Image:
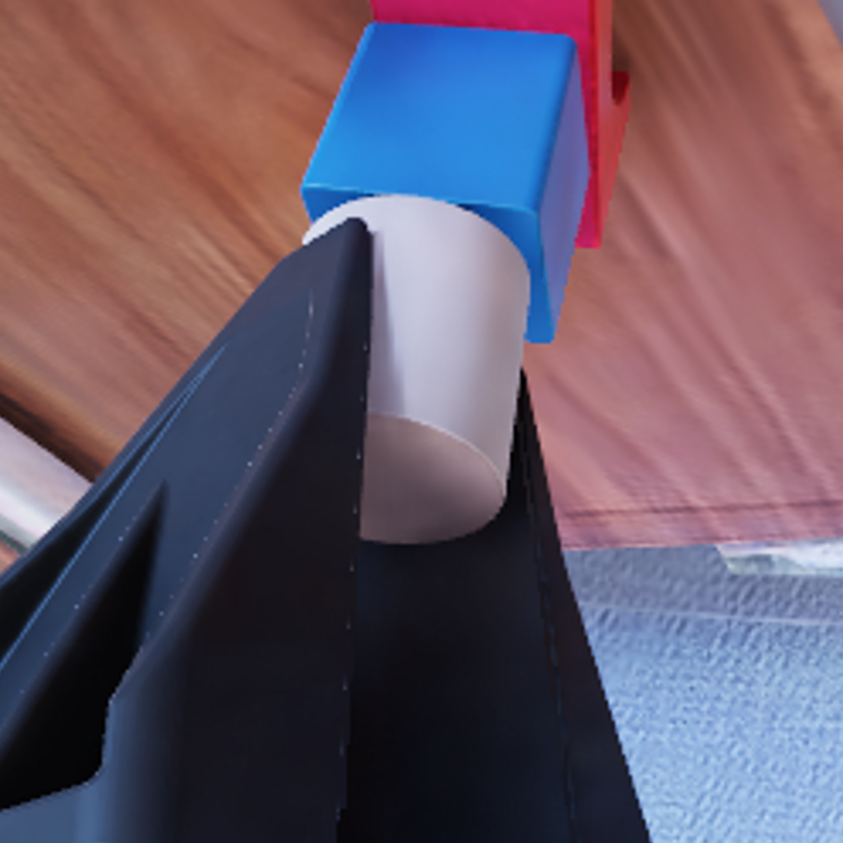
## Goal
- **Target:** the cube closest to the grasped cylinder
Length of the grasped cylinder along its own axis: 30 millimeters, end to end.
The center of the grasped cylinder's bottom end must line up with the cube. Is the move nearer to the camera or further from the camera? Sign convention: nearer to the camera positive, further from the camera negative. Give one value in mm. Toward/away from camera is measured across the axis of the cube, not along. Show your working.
Leading end at [414, 273], cube at [431, 269]
Gap along the axis ≈ 3.1 mm
Pushed straight on, it lands at [421, 253]
Its miss has a component of 12.7 px nearer to the camera
Scale that way ≈ 4.41 px/mm
Offset = 12.7 / 4.41 = 2.9 mm
=> -2.9
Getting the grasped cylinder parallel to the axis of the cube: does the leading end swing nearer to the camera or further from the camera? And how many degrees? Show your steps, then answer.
If it were straight, the grasped cylinder would be seen about 57° from end-on
It's seen about 51° from end-on
Its tail end leans 57 - 51 = 6° nearer to the camera, so its leading end points further from the camera
=> 6° nearer
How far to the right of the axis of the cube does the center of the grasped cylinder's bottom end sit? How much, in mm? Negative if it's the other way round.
-1.9
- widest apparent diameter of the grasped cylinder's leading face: 232 px
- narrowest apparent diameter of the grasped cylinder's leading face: 145 px
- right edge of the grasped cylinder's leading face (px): [527, 299]
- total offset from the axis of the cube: 3.5 mm
